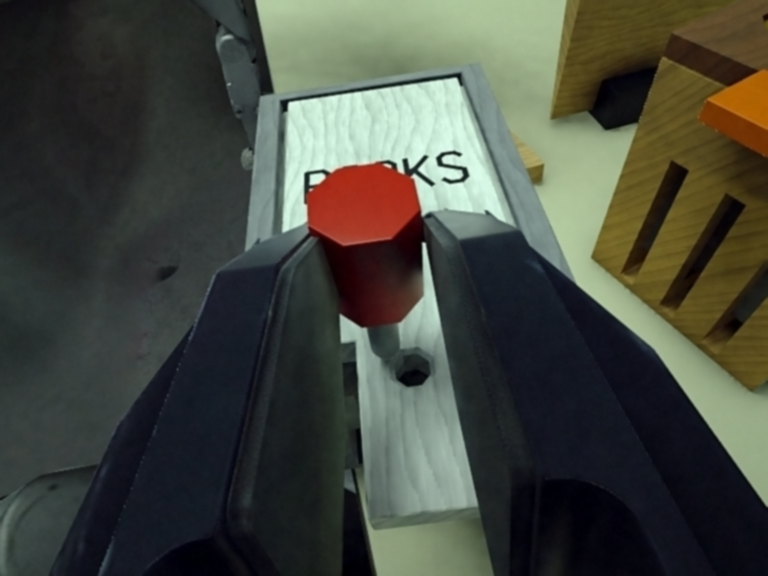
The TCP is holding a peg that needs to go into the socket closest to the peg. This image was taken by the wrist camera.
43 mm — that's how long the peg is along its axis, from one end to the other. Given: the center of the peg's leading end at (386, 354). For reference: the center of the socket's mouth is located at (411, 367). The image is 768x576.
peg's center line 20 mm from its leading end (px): (377, 298)
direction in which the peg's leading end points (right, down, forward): [0.08, 0.59, 0.81]

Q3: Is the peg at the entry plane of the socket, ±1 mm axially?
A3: yes
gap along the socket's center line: 0.03 cm
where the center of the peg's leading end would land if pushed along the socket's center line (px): (387, 354)
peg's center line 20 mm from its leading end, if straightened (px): (375, 296)

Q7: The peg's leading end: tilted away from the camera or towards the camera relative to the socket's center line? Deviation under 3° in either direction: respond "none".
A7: none

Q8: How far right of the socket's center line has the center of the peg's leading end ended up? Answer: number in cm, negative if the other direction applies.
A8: -0.45

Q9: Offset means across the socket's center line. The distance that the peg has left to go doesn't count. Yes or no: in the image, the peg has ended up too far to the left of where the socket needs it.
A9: Yes

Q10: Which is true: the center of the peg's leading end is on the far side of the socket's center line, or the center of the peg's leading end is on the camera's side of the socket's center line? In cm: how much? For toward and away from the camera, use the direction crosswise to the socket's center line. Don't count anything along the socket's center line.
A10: 0.38 cm to the far side

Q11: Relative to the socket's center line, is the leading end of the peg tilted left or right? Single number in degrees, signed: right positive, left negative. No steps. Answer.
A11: -1
